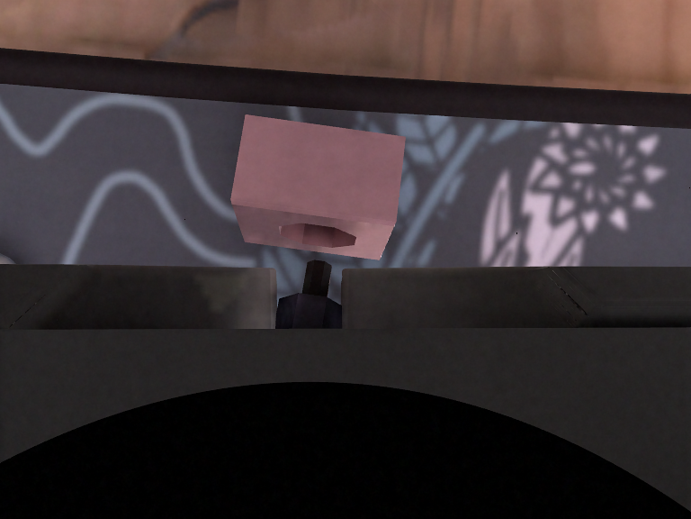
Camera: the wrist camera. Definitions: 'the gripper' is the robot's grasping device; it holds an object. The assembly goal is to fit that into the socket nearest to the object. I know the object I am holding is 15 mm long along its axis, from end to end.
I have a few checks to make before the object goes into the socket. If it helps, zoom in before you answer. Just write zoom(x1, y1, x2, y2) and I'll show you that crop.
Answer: zoom(230, 190, 430, 390)
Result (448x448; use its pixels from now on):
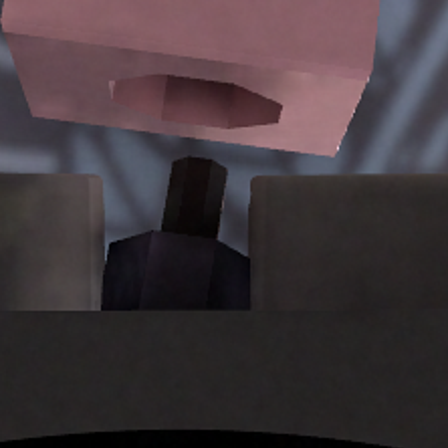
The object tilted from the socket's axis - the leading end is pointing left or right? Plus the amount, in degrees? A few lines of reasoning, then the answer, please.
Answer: Leading end at [200, 170]
10 mm back along its center line: [176, 309]
If it were straight, that would be at [179, 319]
The difference has a component of 4.3 px left
At about 15.58 px/mm, that's 4.3 / 15.58 = 0.3 mm
Its back end leans asin(0.3 / 10) = 2° that way, so its leading end points right
Final answer: 2° right
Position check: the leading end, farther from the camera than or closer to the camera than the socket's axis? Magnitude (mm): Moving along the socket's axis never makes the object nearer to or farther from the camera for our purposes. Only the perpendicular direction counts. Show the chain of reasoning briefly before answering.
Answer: Leading end at [200, 170], socket at [195, 102]
Gap along the axis ≈ 2.9 mm
Pushed straight in, it lands at [205, 128]
Its miss has a component of 23.6 px farther from the camera
Scale that way ≈ 3.98 px/mm
Offset = 23.6 / 3.98 = 5.9 mm
Final answer: 5.9 mm farther
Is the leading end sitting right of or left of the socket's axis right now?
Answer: right
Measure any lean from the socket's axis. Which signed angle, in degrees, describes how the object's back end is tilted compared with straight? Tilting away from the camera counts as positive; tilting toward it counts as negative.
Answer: -14°
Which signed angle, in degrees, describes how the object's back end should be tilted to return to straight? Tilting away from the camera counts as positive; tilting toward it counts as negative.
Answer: +14°
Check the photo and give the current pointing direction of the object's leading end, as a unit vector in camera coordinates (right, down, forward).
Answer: [0.13, -0.87, 0.47]
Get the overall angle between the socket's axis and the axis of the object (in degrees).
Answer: 14
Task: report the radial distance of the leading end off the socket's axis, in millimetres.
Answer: 6.0
